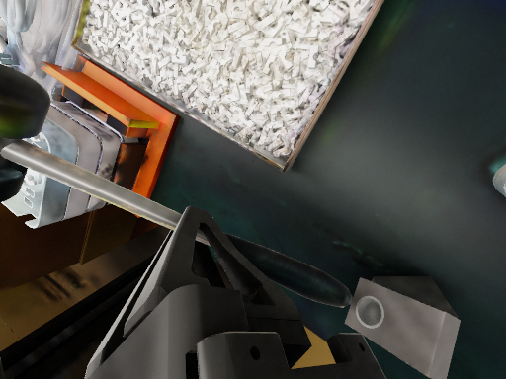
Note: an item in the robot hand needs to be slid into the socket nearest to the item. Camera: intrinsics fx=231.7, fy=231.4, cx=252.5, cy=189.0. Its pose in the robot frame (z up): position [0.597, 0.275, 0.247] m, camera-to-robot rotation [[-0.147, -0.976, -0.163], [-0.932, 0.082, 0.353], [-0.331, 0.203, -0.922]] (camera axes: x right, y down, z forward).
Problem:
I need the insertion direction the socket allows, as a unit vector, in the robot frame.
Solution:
[-0.64, -0.52, -0.56]

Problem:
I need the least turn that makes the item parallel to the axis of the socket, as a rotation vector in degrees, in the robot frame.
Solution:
[0, -1, 0]

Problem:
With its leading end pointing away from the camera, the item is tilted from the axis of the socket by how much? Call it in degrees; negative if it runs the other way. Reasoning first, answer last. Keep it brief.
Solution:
If it were straight, the item would be seen about 34° from end-on
It's seen about 35° from end-on
Its back end leans 35 - 34 = 1° away from the camera, so its leading end points toward the camera
So: -1

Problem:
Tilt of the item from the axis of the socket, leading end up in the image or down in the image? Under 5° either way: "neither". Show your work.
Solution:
Leading end at (348, 299)
50 mm back along its center line: (311, 282)
If it were straight, that would be at (311, 283)
The difference has a component of 0.5 px up in the image
At about 1.33 px/mm, that's 0.5 / 1.33 = 0.4 mm
Its back end leans asin(0.4 / 50) = 0° that way
So: neither

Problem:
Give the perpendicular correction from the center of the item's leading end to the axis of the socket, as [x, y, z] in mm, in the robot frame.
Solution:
[-0.5, -9.8, 9.6]

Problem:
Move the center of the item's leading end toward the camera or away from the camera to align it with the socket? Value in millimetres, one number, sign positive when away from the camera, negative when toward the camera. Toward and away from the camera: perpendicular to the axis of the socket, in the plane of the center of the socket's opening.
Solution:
-13.5

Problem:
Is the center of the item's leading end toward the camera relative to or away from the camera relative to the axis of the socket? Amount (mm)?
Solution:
Away, 13.5 mm

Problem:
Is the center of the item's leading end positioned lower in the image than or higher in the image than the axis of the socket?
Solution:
Higher

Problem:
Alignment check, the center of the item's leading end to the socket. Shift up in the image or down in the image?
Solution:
Down

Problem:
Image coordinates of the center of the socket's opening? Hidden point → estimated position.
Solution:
(369, 311)

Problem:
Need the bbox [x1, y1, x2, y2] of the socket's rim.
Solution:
[357, 298, 381, 325]

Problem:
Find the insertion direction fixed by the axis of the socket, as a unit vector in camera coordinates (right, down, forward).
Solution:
[0.77, 0.46, 0.44]

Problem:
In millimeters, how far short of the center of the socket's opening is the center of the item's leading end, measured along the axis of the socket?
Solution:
10.6 mm
